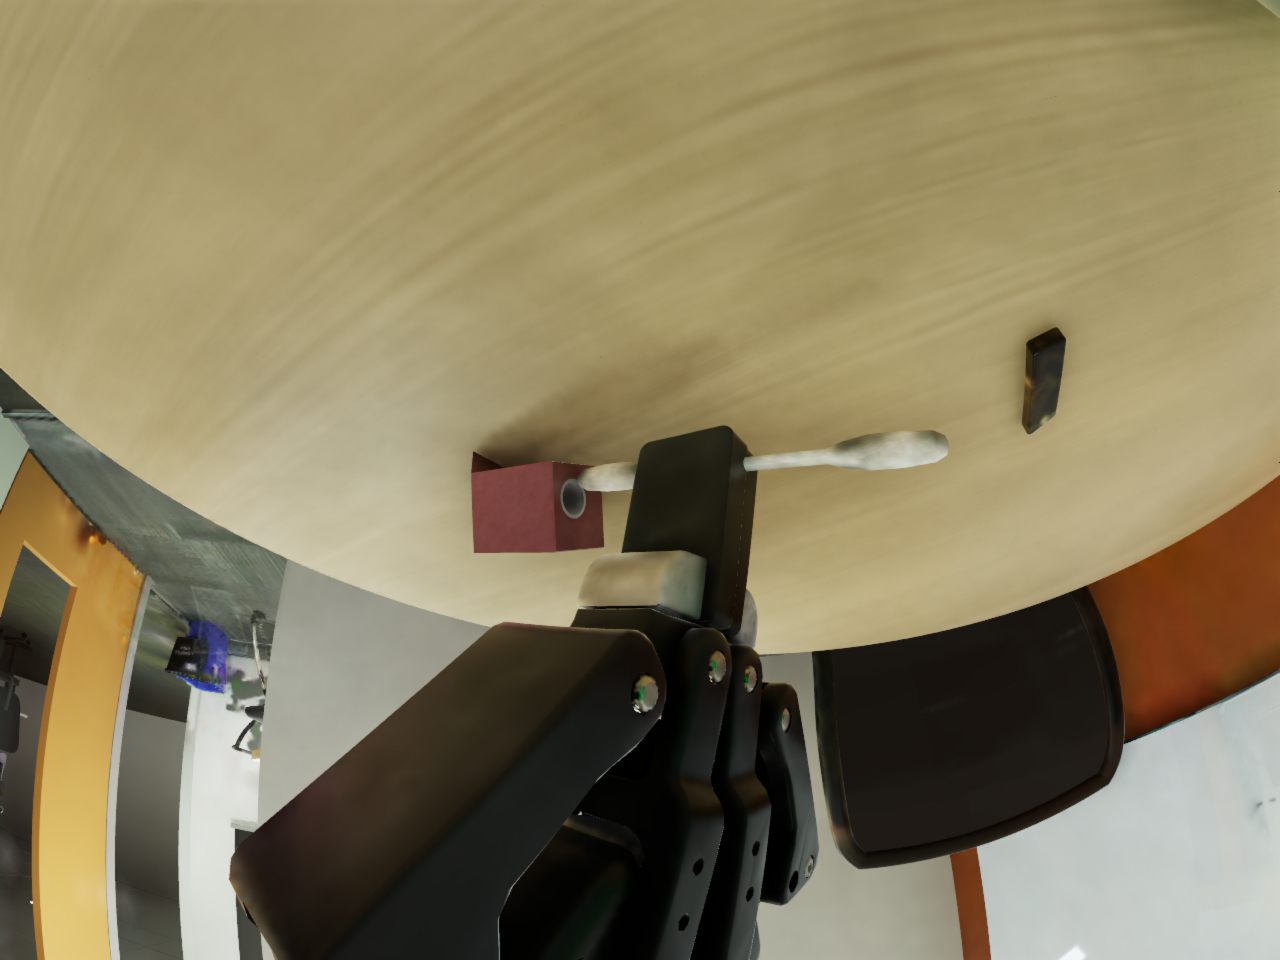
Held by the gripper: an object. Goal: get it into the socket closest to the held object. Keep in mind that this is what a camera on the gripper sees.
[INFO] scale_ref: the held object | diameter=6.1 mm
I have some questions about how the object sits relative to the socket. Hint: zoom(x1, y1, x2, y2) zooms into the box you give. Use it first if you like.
zoom(560, 400, 670, 510)
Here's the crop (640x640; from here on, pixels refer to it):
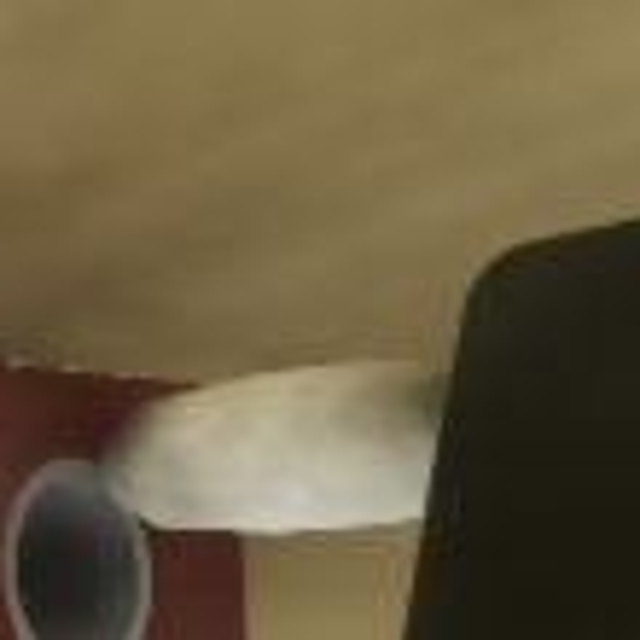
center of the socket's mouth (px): [78, 573]
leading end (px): [120, 467]
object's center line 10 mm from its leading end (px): [305, 449]
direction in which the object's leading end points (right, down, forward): [-0.78, 0.07, 0.62]
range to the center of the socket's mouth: 12.9 cm

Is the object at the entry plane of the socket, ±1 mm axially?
yes
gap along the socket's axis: 0.7 mm
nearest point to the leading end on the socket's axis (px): [92, 572]
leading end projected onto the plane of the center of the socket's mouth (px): [106, 469]

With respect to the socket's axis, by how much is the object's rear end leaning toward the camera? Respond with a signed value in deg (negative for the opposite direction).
6

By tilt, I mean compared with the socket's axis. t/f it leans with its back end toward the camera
true

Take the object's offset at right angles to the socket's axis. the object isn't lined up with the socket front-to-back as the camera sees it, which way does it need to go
forward, toward the camera
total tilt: 6°
